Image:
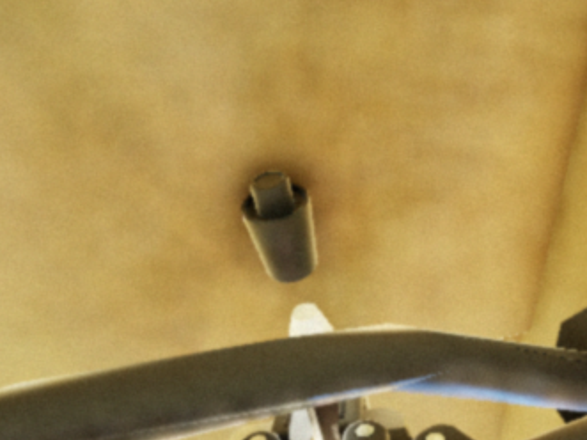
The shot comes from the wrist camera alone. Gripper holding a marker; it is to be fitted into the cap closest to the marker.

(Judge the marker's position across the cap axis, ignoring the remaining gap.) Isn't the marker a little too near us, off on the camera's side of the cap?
Yes
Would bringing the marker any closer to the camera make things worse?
Yes
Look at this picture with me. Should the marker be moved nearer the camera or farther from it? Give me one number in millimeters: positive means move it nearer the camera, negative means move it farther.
-8.6 mm
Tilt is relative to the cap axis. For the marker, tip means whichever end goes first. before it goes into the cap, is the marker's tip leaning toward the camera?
no
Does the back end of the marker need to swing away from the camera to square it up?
Yes
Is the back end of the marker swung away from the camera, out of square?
No
